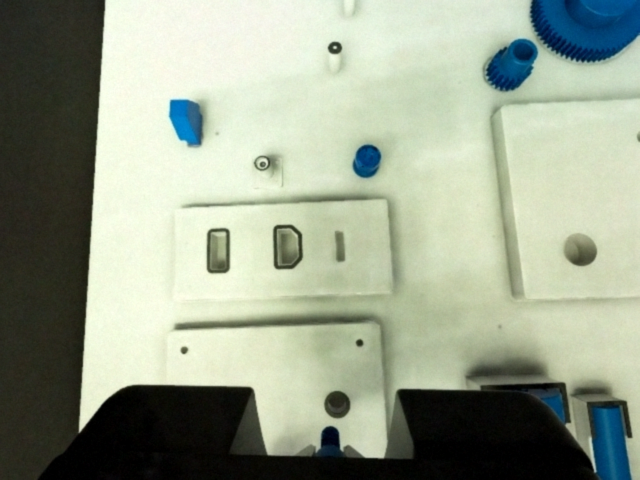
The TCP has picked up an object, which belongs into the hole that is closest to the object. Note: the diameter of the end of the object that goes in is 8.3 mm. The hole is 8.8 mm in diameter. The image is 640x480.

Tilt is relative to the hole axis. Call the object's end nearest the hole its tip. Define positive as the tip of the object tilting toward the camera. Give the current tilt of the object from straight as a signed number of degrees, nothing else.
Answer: 8.0

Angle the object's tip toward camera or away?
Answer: away

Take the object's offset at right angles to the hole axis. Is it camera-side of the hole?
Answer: No.

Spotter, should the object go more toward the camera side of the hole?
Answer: Yes

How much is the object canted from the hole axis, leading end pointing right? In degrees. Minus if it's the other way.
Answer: 1.5

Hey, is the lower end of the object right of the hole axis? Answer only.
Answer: No

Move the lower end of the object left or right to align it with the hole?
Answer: Right
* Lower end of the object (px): [330, 434]
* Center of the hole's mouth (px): [337, 404]
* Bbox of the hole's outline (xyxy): [328, 395, 346, 413]
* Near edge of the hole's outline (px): [336, 395]
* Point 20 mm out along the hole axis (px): [338, 417]
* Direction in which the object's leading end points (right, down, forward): [0.04, 0.02, 1.00]
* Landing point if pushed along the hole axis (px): [330, 424]
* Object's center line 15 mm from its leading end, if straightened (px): [330, 447]
